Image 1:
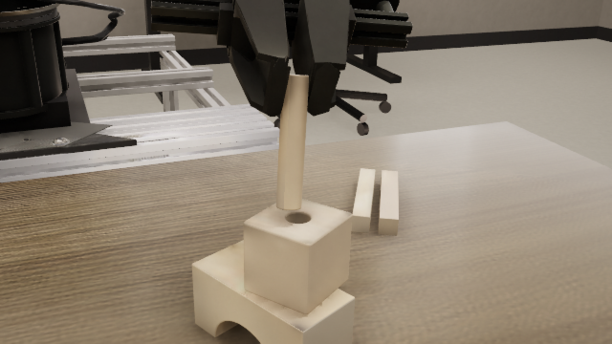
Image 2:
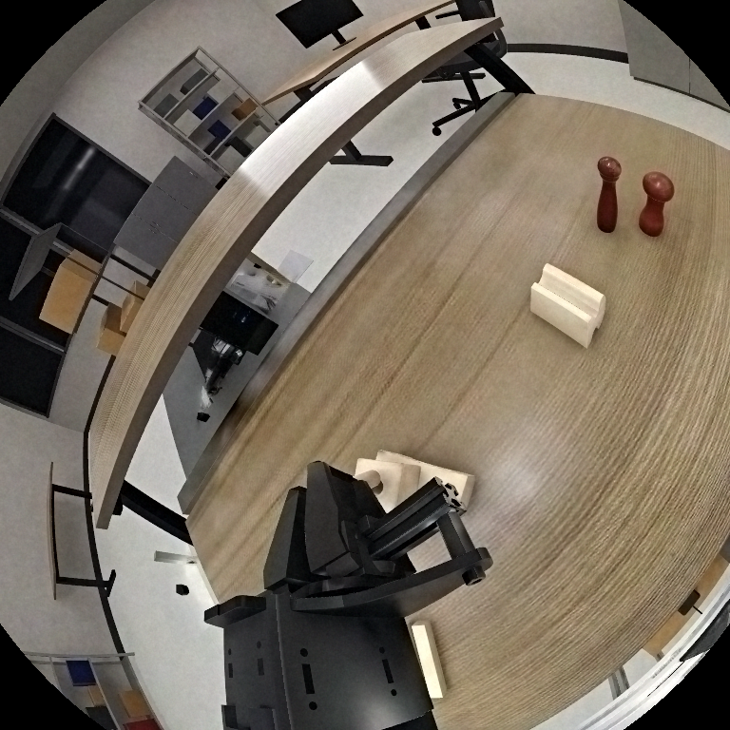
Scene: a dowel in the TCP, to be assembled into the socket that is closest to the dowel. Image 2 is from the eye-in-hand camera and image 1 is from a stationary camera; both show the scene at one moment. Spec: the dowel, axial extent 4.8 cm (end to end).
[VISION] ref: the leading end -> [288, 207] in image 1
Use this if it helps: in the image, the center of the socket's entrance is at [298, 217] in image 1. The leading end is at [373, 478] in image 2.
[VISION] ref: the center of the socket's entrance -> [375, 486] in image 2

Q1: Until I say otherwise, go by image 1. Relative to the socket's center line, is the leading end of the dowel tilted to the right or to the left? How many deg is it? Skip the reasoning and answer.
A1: 2° left
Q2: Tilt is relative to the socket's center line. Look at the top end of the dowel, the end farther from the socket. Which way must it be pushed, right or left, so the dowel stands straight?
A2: Left
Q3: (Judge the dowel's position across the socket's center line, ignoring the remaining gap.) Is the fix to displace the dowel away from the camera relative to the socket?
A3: Yes
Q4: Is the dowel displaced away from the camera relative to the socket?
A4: No
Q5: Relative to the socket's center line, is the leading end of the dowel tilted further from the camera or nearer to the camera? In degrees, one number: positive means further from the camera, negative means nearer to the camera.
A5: -13
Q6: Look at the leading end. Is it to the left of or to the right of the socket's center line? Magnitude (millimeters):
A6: 3.5 mm left
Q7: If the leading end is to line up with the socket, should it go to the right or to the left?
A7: Right
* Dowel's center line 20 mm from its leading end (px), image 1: [291, 153]
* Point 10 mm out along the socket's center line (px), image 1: [298, 192]
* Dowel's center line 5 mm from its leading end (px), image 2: [369, 479]
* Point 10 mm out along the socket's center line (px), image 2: [366, 486]
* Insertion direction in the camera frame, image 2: [0.51, 0.34, 0.79]
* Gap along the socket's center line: 5.6 mm
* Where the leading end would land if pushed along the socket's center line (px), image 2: [378, 478]
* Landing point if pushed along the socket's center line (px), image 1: [288, 221]
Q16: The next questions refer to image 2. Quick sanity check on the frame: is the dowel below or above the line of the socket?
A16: Above
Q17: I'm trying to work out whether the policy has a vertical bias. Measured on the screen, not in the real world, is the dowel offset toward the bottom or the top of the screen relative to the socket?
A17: Top
